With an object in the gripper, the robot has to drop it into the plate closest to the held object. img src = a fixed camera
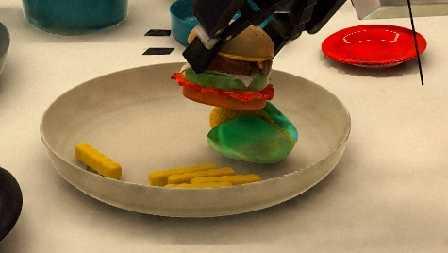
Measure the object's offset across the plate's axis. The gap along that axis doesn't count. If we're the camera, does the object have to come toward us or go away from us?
away from us

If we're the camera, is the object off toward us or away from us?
toward us

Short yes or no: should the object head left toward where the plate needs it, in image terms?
Yes

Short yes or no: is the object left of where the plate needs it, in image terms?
No

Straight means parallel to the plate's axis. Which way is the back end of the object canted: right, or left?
It's canted right.

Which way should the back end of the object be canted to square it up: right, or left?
It should be canted left.

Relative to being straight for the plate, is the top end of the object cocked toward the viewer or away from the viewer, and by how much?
Away from the viewer, 12°
